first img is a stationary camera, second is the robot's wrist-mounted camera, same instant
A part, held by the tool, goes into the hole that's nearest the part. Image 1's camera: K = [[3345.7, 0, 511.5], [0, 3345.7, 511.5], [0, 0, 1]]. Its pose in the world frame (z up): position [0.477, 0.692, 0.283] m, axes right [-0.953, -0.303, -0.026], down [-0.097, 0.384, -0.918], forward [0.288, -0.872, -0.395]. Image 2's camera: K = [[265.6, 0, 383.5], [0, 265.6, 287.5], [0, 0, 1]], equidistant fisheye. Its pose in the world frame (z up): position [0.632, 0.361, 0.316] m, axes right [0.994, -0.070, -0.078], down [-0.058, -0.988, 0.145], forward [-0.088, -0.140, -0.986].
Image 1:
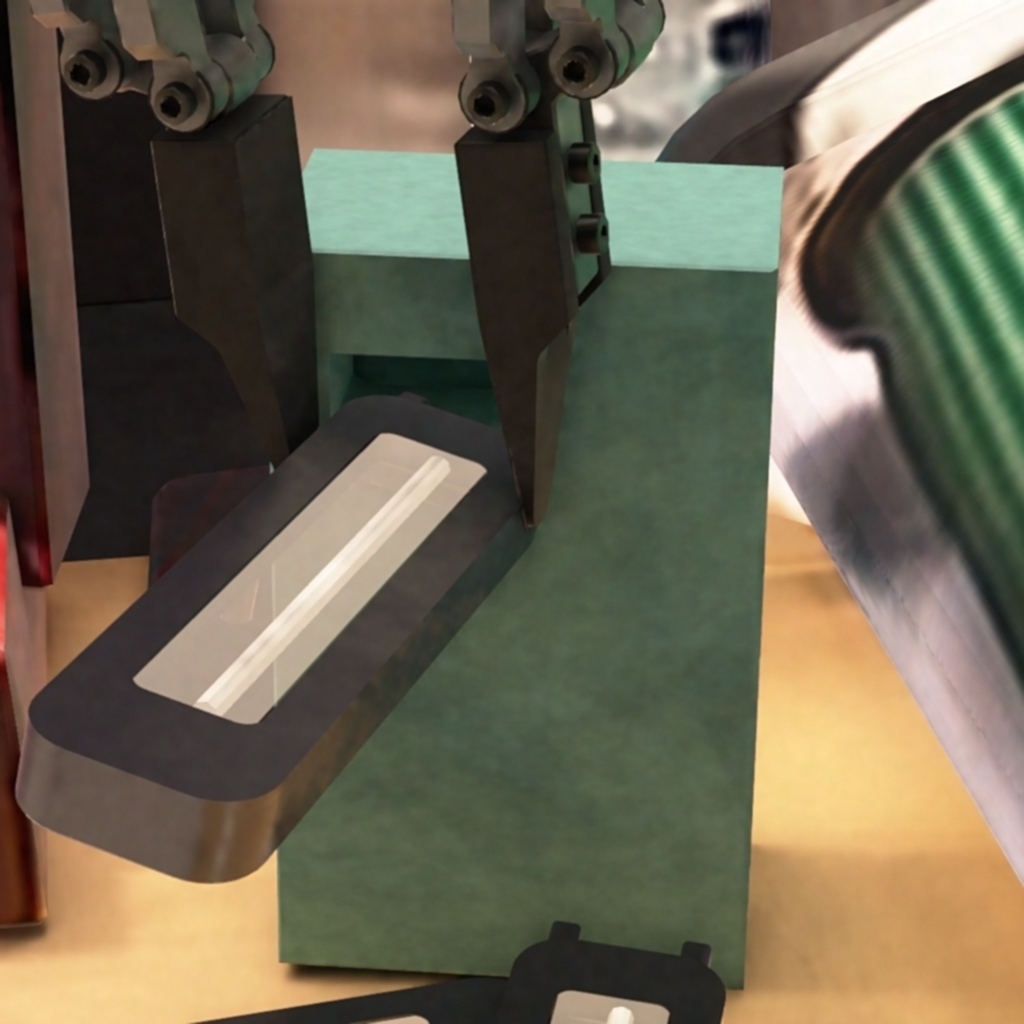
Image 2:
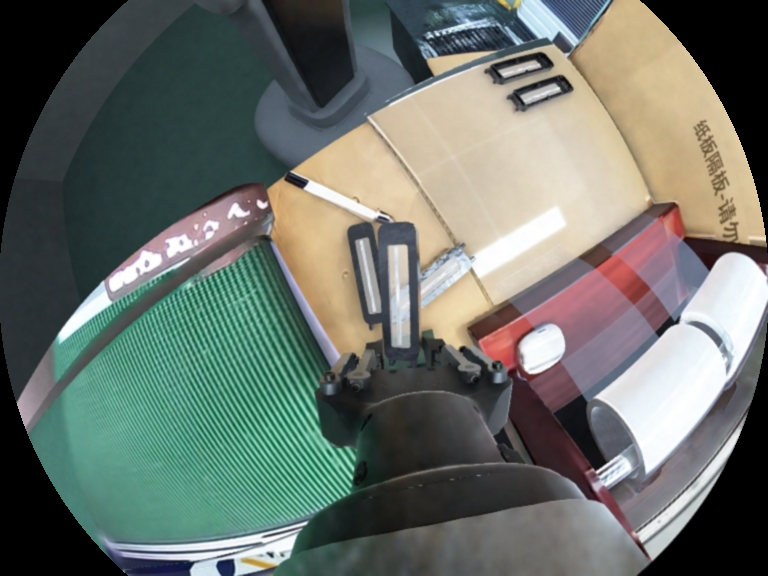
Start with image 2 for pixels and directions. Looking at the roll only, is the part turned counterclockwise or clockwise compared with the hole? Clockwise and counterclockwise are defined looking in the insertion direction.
clockwise

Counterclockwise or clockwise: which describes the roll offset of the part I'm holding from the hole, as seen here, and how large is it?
Clockwise, 11°.

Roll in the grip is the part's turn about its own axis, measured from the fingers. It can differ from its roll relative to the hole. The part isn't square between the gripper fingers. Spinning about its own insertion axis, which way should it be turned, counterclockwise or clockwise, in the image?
counterclockwise

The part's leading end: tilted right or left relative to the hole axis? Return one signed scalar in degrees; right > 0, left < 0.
-14

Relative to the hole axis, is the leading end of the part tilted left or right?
left

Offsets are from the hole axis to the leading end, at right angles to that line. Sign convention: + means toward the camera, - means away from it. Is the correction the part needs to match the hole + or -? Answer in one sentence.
The correction is +.

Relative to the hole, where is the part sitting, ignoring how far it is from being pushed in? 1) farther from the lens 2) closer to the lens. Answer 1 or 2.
1

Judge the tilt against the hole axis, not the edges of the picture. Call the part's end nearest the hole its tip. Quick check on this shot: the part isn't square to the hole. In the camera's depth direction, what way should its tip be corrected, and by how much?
Toward the camera, 2°

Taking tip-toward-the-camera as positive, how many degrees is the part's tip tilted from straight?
-2 degrees

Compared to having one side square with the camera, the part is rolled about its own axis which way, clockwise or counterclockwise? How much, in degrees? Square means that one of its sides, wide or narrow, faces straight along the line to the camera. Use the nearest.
clockwise, 15°

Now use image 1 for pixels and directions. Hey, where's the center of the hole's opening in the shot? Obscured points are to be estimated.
(440, 403)

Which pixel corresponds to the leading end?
(474, 439)

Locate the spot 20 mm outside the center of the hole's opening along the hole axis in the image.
(425, 454)

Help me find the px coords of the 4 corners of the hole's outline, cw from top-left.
(329, 352), (553, 363), (551, 452), (330, 442)

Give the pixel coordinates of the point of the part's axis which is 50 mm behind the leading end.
(349, 571)

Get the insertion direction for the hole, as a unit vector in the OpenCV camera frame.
[0.09, -0.40, 0.91]

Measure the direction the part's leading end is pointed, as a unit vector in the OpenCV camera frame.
[0.32, -0.37, 0.87]

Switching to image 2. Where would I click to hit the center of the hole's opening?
(410, 369)

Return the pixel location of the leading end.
(403, 365)

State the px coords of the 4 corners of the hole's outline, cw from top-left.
(392, 369), (428, 361), (428, 368), (391, 377)

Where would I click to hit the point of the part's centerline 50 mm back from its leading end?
(401, 310)

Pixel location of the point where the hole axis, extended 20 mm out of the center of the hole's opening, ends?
(404, 349)

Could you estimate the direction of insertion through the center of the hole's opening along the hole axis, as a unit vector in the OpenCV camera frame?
[0.28, 0.95, 0.12]

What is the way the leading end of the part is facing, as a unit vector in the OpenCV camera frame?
[0.05, 0.99, 0.15]

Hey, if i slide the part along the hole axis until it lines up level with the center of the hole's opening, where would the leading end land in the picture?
(404, 368)

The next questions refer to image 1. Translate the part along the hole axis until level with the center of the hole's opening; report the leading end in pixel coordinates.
(476, 429)

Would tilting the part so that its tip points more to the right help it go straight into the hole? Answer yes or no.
no

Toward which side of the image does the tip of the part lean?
Right
